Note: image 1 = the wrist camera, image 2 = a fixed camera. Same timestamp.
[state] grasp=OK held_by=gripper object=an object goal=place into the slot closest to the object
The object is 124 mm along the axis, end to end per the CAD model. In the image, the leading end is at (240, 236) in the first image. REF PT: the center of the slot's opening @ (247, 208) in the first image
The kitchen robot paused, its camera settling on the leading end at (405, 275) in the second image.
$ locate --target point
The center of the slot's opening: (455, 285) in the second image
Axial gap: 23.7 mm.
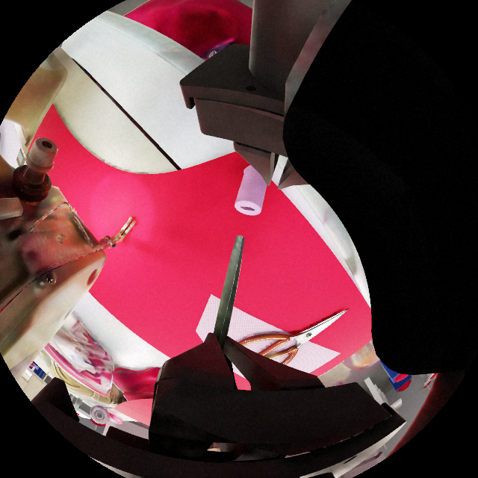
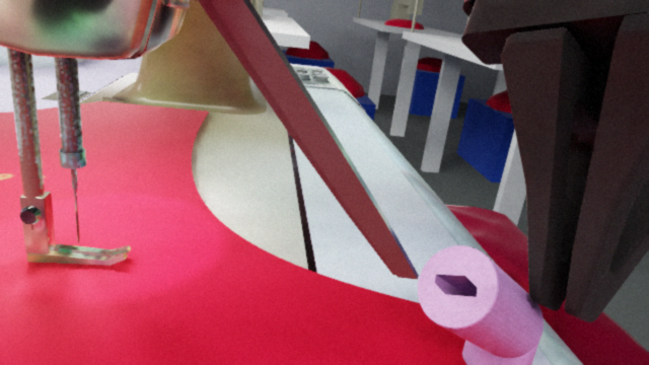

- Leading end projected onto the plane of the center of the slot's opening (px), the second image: (448, 302)
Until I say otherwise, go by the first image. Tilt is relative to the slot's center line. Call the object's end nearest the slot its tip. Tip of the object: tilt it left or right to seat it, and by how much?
Right by 2°
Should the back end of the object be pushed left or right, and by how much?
Left, 2°
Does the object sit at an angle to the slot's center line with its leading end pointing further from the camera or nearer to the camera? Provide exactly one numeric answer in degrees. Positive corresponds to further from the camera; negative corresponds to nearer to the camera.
14
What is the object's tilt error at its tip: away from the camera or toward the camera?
The tip is off by 14° away from the camera.
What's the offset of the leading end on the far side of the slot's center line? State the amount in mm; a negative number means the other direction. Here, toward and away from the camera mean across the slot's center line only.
5
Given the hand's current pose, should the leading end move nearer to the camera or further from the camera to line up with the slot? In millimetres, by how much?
Nearer, 5 mm
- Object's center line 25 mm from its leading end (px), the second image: (364, 214)
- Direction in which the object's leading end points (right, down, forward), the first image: [0.17, -0.82, 0.54]
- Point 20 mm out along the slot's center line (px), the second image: (421, 261)
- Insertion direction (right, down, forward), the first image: [0.24, -0.91, 0.33]
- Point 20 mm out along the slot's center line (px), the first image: (242, 229)
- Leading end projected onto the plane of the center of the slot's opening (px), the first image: (247, 211)
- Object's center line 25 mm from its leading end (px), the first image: (235, 263)
